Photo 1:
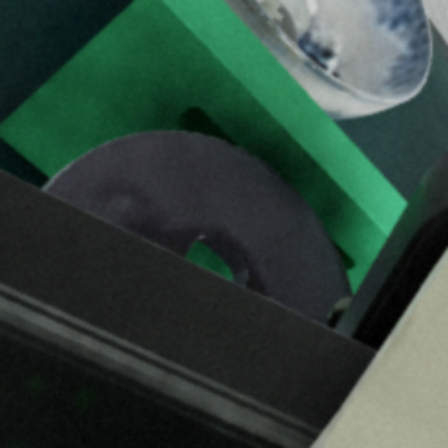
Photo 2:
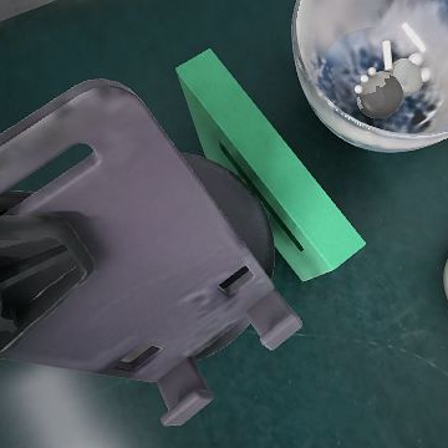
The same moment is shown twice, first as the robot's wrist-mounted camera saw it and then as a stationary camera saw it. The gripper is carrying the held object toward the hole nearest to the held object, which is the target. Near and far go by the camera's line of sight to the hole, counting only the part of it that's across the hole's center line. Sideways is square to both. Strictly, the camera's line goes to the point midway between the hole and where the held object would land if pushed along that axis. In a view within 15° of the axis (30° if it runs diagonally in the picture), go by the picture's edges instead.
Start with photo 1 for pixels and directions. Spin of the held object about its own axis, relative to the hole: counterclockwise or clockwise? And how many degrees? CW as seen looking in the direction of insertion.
Clockwise, 1.2°
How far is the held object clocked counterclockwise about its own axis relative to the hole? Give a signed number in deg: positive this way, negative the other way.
-1.2
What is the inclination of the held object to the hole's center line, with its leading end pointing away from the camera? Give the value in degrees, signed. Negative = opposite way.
-3.7
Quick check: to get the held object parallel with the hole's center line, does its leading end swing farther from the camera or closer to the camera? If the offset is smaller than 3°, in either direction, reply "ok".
Farther
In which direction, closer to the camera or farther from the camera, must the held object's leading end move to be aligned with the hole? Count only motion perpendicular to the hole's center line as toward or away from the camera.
Farther
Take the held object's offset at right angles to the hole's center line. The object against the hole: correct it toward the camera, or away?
away
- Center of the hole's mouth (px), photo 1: (270, 197)
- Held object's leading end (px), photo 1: (287, 190)
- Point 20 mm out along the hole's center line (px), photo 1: (243, 246)
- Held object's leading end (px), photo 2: (253, 193)
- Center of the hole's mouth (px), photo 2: (260, 196)
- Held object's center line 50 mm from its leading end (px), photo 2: (155, 266)
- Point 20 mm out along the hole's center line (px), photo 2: (223, 222)
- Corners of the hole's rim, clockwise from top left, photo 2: (217, 137), (304, 249), (301, 252), (220, 148)
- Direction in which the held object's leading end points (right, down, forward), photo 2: [0.78, -0.61, 0.11]
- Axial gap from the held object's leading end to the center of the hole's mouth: 3.2 mm
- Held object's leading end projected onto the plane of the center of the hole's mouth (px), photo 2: (259, 188)
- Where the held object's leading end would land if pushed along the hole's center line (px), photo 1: (291, 183)
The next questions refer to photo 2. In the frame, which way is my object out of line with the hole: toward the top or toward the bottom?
top
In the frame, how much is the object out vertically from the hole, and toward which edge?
2.7 mm, toward the top edge
